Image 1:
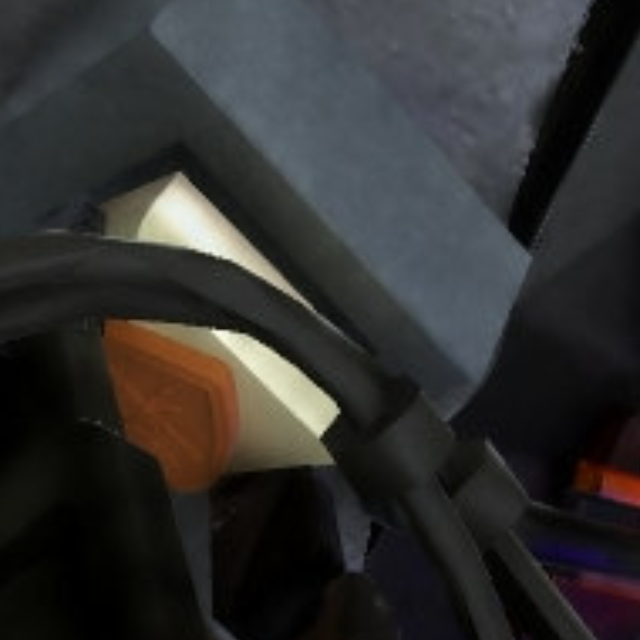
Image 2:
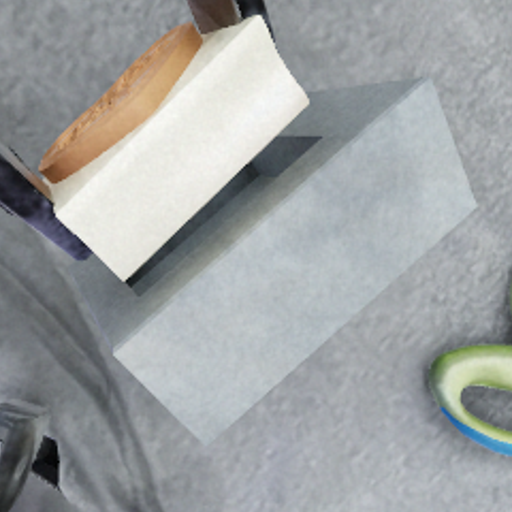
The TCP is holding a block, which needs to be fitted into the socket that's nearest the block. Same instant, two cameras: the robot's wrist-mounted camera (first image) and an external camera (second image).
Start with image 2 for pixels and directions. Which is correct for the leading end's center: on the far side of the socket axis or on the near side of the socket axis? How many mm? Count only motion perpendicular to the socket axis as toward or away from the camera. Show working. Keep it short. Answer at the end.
Image 2: leading end at [183, 178], socket at [194, 203]
Image 1: leading end at [187, 304], socket at [195, 283]
Let g be the gap along the axis, d the offset away from image 2's camera, and s the offset to the right in image 2
s ≈ 1.2 mm
In image 2 it looks 5.9 mm out along the axis: 0.97 g + 0.26 d = 5.9
In image 1 it looks 0.9 mm across the axis (right is positive): -0.53 d - 0.85 s = 0.9
Solving: g = 7.1 mm, d = -3.6 mm
=> 3.6 mm to the near side

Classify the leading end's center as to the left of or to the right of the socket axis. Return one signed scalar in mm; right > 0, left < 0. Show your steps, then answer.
Leading end at [183, 178], socket at [194, 203]
Gap along the axis ≈ 7.1 mm
Pushed straight in, it lands at [201, 203]
Its miss has a component of 5.1 px right
Scale that way ≈ 4.08 px/mm
Offset = 5.1 / 4.08 = 1.2 mm
=> 1.2

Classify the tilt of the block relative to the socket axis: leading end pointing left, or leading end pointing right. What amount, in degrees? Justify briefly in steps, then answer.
Leading end at [183, 178]
20 mm back along its center line: [122, 102]
If it were straight, that would be at [127, 98]
The difference has a component of 5.9 px left
At about 4.69 px/mm, that's 5.9 / 4.69 = 1.3 mm
Its back end leans asin(1.3 / 20) = 4° that way, so its leading end points right
=> 4 degrees right

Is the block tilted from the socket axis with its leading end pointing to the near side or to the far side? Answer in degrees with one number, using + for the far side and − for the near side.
2

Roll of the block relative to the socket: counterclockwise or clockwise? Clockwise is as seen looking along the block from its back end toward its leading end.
clockwise

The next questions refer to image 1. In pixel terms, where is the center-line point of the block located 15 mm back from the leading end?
[150, 371]

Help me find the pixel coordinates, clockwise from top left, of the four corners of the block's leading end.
[14, 240], [179, 169], [380, 375], [193, 411]

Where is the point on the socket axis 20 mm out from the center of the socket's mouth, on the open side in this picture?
[141, 364]

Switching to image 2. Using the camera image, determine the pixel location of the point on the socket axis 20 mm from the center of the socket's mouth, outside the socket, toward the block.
[142, 130]

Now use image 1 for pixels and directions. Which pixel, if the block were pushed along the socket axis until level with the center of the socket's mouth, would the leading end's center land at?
[205, 276]

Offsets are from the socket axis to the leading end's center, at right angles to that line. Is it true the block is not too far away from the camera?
Yes

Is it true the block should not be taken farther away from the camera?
No
